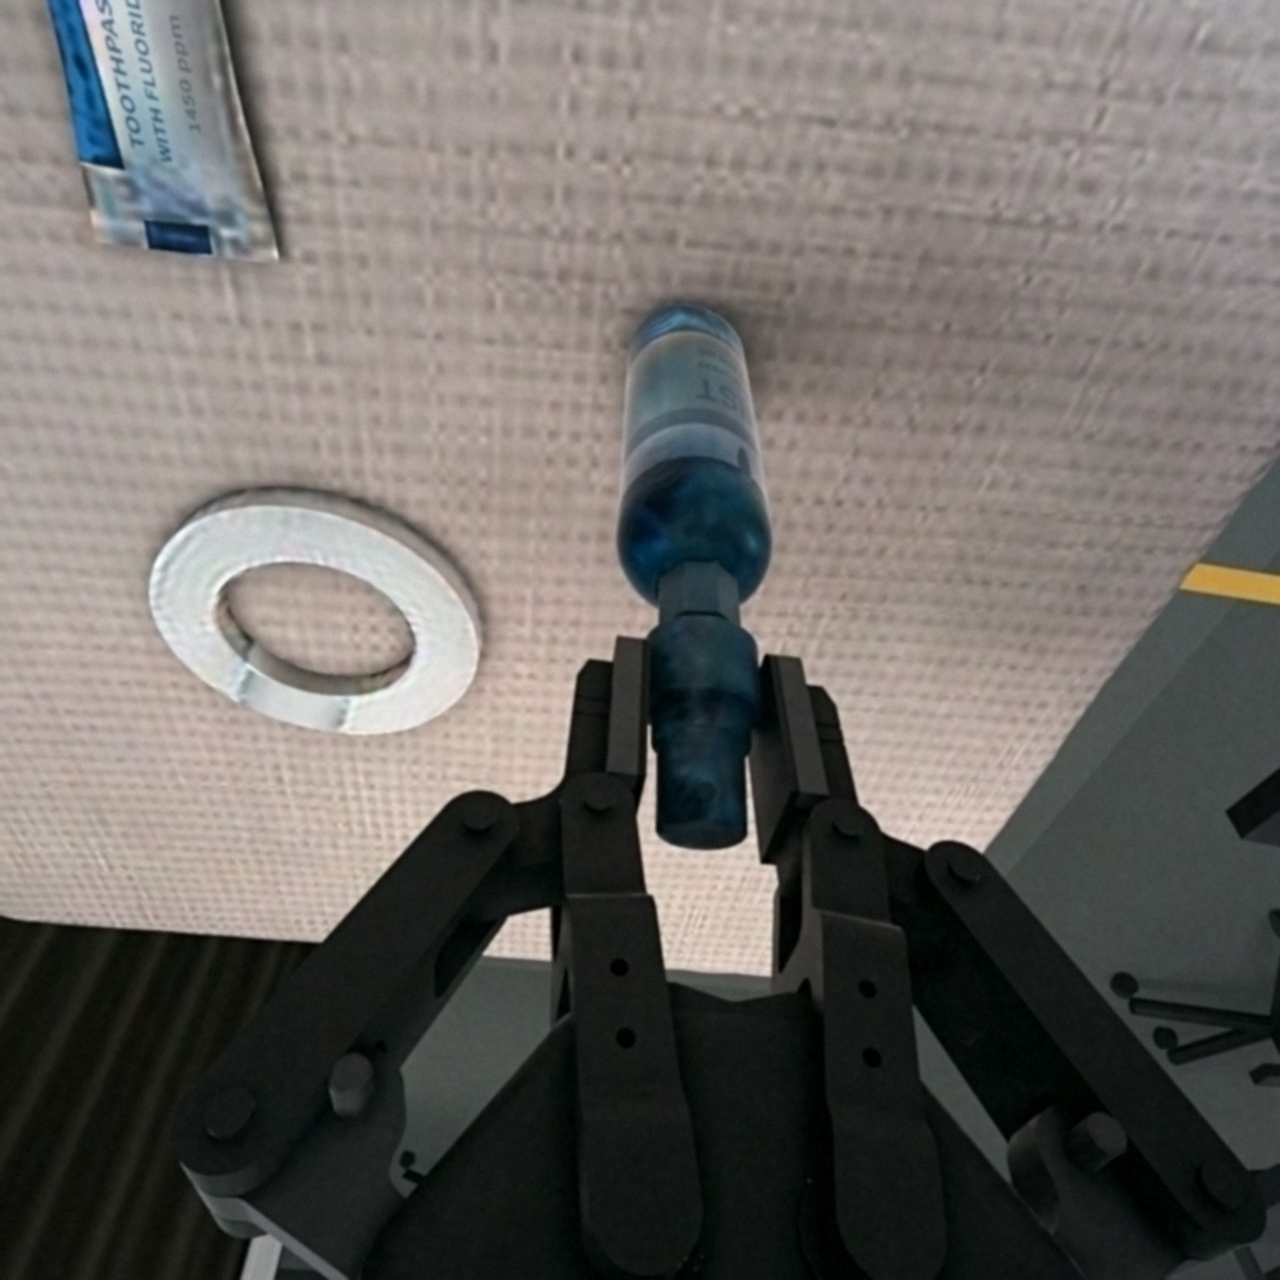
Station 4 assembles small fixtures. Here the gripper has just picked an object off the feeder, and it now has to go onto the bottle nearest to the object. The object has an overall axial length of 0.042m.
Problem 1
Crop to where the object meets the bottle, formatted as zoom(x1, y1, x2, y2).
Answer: zoom(430, 500, 860, 930)
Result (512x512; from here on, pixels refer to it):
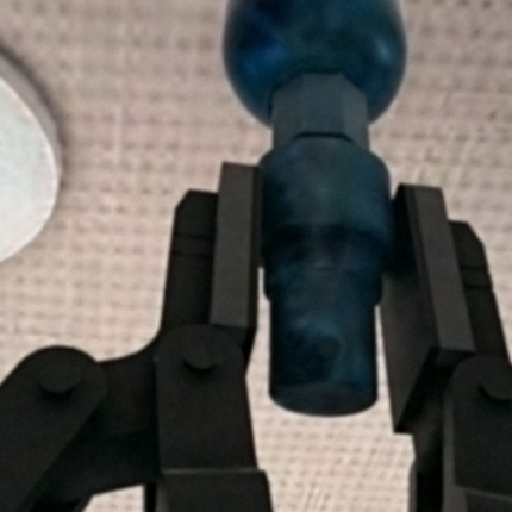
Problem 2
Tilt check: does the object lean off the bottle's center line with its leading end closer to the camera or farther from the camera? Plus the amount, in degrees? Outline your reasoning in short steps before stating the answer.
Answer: Leading end at [322, 174]
30 mm back along its center line: [318, 329]
If it were straight, that would be at [328, 307]
The difference has a component of 25.4 px farther from the camera
At about 3.93 px/mm, that's 25.4 / 3.93 = 6.5 mm
Its back end leans asin(6.5 / 30) = 13° that way, so its leading end points closer to the camera
So: 13 degrees closer
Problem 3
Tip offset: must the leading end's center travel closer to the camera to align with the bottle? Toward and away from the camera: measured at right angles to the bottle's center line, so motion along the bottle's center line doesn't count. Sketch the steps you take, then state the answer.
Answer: Leading end at [322, 174], bottle at [320, 169]
Gap along the axis ≈ 3.6 mm
Pushed straight on, it lands at [321, 160]
Its miss has a component of 9.2 px closer to the camera
Scale that way ≈ 4.02 px/mm
Offset = 9.2 / 4.02 = 2.3 mm
So: no
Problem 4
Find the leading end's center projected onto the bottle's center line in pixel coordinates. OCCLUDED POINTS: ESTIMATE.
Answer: [320, 183]
